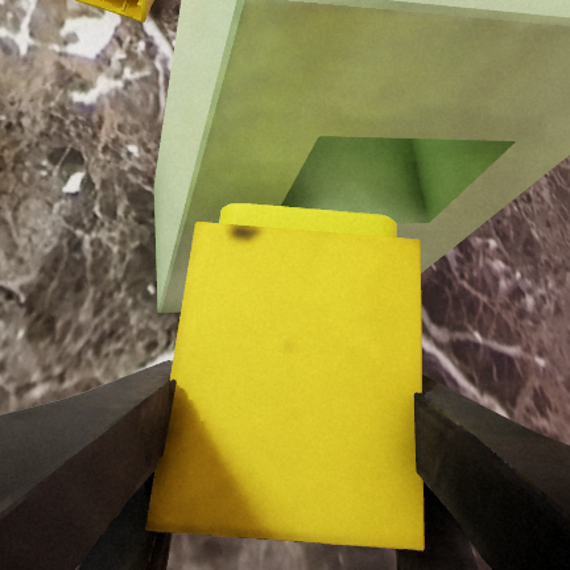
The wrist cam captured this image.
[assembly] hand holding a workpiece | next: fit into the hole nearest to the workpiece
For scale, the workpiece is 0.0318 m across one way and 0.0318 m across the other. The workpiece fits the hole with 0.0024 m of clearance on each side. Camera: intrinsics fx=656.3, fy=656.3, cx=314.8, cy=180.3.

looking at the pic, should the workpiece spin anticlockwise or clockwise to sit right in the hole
clockwise

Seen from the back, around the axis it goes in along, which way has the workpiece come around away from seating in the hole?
Counterclockwise

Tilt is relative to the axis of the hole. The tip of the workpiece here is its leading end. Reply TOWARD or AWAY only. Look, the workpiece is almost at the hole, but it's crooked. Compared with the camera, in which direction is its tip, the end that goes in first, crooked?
AWAY

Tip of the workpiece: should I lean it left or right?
Left.

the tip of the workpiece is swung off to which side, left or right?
right

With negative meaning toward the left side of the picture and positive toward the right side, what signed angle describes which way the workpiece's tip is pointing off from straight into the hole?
+11°

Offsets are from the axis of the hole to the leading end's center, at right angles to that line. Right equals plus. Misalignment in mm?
-15.1 mm

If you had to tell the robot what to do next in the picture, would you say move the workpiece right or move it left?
I'd say move it right.

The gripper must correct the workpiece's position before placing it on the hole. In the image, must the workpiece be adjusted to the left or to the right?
To the right

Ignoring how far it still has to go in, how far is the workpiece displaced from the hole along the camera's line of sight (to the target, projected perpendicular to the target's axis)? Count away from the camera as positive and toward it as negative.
-13.5 mm

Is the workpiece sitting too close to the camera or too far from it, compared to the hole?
Too close
